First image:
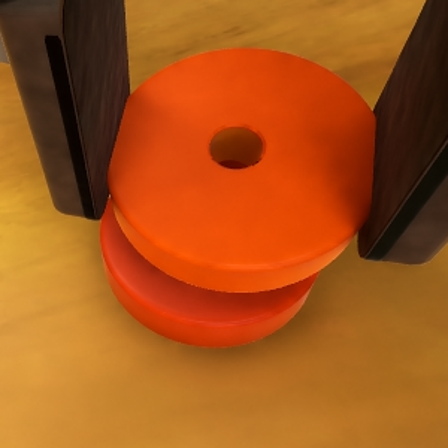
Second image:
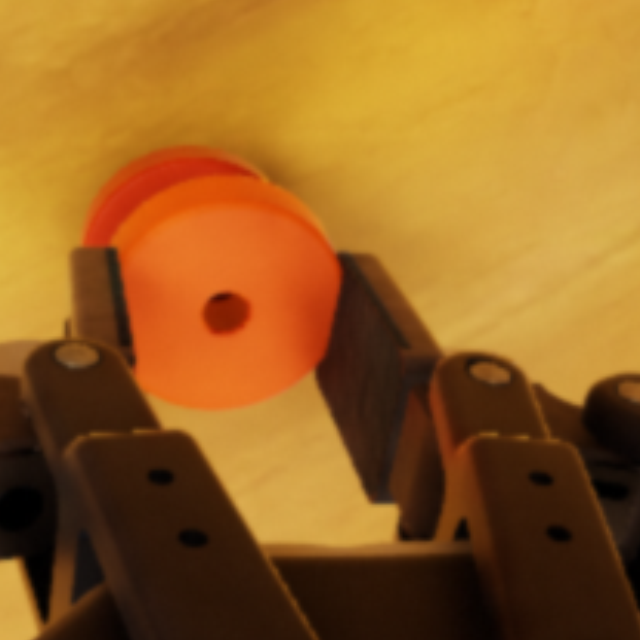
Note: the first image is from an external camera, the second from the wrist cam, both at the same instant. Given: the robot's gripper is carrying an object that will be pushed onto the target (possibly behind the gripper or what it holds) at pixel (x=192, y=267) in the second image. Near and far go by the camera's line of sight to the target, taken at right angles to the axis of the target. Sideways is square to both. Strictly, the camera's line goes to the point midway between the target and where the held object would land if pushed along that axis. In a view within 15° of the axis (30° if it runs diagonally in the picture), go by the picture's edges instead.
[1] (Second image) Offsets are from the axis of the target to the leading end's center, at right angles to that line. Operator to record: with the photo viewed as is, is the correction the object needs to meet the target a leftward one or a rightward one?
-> Leftward
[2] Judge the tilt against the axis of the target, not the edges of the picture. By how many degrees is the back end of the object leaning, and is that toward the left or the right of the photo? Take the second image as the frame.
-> 4°, toward the left.
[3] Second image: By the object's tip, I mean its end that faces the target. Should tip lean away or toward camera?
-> away
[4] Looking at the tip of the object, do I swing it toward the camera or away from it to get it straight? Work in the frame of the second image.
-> Away
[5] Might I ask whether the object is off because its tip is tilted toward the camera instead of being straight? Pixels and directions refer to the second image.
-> Yes
